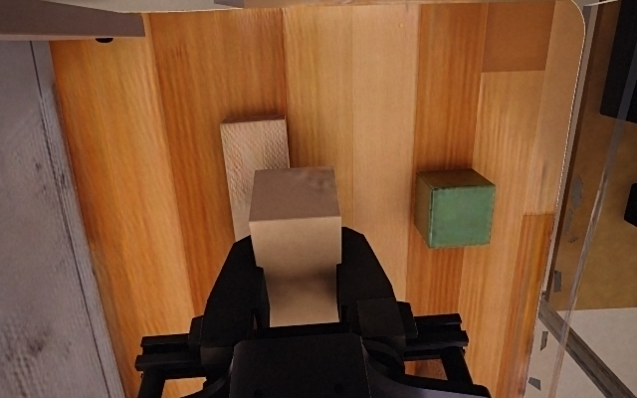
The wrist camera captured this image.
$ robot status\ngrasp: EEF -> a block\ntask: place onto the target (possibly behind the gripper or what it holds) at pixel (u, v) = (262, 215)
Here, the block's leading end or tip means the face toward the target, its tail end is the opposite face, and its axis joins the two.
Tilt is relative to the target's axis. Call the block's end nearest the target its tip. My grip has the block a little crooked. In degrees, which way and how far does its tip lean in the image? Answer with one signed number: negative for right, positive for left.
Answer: 3.3°
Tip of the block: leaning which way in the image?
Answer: Left
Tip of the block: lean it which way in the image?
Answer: Right
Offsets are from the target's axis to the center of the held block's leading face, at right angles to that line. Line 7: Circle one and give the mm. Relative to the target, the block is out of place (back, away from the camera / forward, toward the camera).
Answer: Forward, toward the camera, 9 mm
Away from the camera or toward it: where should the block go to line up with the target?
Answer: Away from it
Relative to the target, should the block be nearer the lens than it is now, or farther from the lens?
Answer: Farther
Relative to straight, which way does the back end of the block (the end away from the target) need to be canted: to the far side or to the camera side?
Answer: Camera side
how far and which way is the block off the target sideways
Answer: 17 mm right
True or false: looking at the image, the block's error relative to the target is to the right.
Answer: True
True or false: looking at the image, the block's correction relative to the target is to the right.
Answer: False
